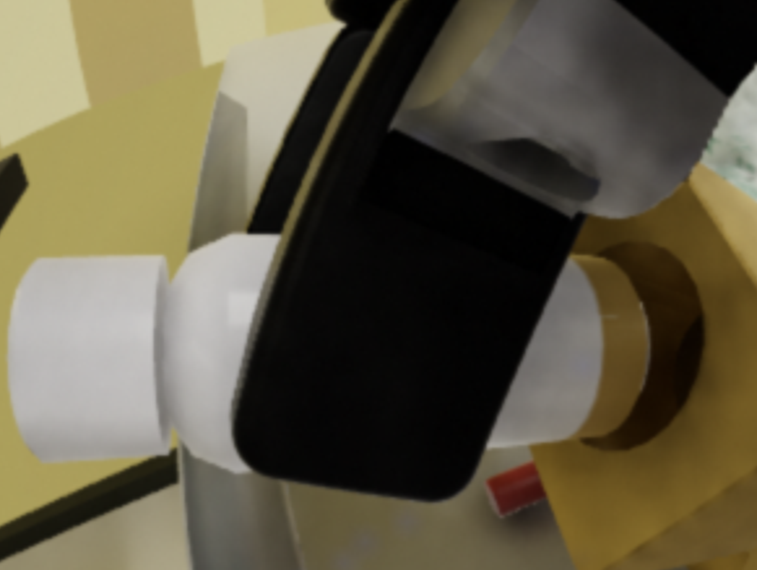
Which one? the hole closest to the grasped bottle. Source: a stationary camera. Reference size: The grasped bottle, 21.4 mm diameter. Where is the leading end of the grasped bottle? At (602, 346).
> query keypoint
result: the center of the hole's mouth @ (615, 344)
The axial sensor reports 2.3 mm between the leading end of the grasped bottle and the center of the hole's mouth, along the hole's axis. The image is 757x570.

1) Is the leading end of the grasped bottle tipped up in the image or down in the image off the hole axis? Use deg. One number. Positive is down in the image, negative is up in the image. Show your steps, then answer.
Leading end at (602, 346)
50 mm back along its center line: (158, 355)
If it were straight, that would be at (166, 252)
The difference has a component of 110.7 px down in the image
At about 12.2 px/mm, that's 110.7 / 12.2 = 9.1 mm
Its rear end leans asin(9.1 / 50) = 10° that way, so its leading end points up in the image
=> -10
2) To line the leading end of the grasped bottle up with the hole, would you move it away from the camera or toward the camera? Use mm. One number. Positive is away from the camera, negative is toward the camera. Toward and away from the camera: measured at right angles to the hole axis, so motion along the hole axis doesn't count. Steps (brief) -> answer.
Leading end at (602, 346), hole at (615, 344)
Gap along the axis ≈ 2.3 mm
Pushed straight in, it lands at (615, 349)
Its miss has a component of 1.0 px toward the camera
Scale that way ≈ 5.79 px/mm
Offset = 1.0 / 5.79 = 0.2 mm
=> 0.2
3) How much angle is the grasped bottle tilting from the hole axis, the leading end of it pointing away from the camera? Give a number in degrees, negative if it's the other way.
-9
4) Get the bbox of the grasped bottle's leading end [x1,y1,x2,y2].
[558, 262, 658, 431]
